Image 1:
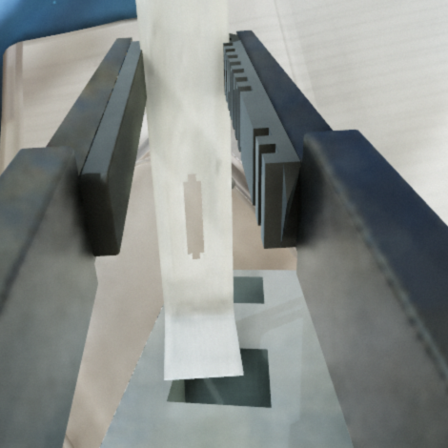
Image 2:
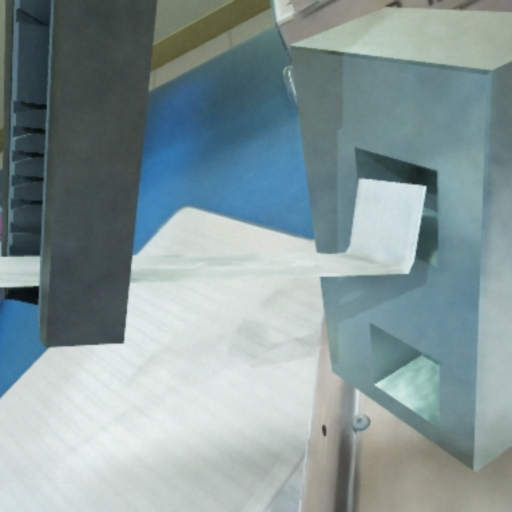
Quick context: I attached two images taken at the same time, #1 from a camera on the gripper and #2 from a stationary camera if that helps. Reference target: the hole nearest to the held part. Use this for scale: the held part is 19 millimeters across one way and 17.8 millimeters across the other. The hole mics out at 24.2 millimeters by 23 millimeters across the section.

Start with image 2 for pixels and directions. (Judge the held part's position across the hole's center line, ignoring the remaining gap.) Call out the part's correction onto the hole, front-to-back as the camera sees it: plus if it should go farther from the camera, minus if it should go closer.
+4.1 mm

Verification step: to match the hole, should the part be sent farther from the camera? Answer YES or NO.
YES

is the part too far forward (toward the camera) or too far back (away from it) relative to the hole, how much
too far forward, 4.1 mm

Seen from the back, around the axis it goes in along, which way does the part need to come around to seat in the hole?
Clockwise

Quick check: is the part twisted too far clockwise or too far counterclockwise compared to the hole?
counterclockwise

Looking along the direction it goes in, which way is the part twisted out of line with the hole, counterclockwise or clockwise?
It's twisted 9° counterclockwise out of line.

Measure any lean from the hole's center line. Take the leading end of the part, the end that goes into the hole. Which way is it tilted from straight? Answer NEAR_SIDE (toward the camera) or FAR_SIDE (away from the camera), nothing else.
FAR_SIDE

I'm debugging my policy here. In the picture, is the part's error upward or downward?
Downward

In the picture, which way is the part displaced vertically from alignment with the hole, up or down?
Down

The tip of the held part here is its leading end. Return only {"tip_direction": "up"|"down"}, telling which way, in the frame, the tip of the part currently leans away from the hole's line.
{"tip_direction": "down"}

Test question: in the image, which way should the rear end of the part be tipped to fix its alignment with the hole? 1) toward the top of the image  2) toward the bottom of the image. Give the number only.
2

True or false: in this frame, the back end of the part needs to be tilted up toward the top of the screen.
False
